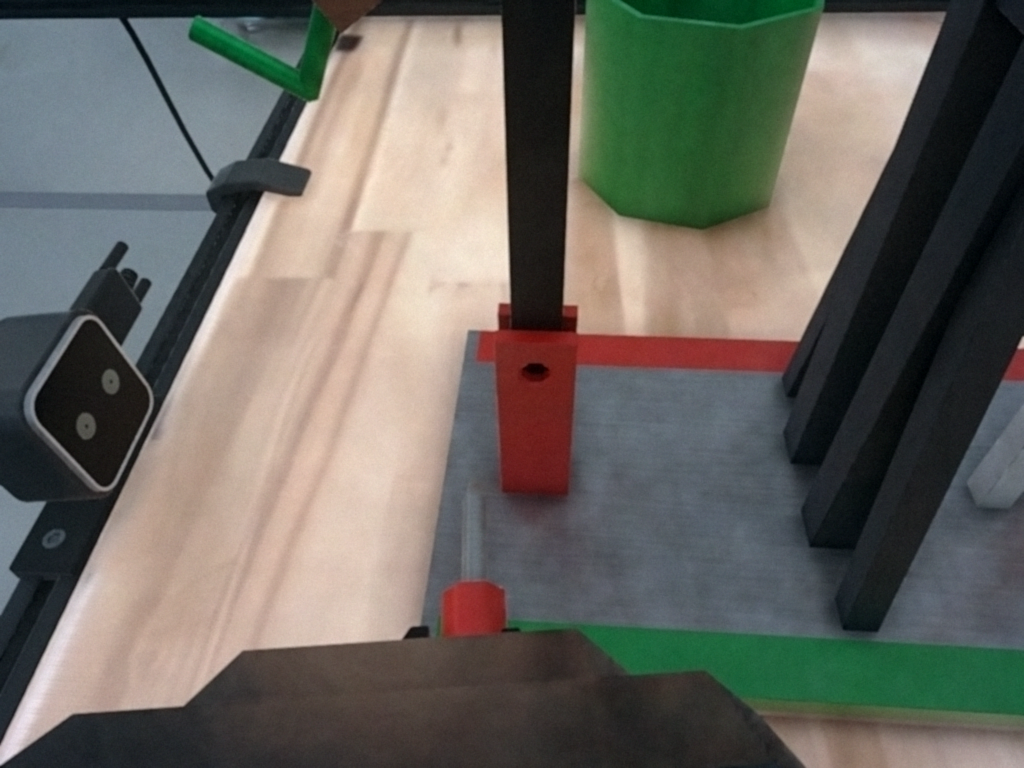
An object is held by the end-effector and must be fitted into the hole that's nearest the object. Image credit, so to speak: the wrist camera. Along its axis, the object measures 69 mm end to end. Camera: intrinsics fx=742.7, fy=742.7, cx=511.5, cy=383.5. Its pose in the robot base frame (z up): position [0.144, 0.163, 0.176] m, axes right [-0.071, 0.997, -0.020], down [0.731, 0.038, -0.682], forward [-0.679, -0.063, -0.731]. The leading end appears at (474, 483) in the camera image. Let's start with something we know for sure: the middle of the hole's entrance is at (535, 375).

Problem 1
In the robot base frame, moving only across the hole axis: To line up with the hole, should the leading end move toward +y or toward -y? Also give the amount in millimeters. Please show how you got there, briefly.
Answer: Move to the right ≈ 13.2 mm, along [0.00, 1.00, -0.09]
Move away from the viewer ≈ -13.0 mm, along [0.00, -0.09, -1.00]
y: 13.2 × 1.0 + -13.0 × -0.09 = 14.4 mm
Answer: +y, 14.4 mm
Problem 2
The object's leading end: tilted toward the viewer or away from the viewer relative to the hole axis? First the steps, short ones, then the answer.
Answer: If it were straight, the object would be seen about 55° from end-on
It's seen about 51° from end-on
Its back end leans 55 - 51 = 4° toward the viewer, so its leading end points away from the viewer
Answer: away
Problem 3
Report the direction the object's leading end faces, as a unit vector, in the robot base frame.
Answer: [-0.99, -0.11, -0.06]
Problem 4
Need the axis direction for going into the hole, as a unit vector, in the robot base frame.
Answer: [-1.00, 0.00, 0.00]
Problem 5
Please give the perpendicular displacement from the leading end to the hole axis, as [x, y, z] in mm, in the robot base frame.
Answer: [0.0, 14.4, 11.8]
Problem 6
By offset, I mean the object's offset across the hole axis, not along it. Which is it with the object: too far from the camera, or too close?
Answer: Too far from the camera, 13.0 mm.
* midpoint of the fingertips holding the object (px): (474, 654)
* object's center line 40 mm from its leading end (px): (474, 625)
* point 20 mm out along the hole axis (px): (531, 431)
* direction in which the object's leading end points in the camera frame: [-0.04, -0.69, 0.72]
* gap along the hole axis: 28.3 mm
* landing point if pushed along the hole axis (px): (485, 401)
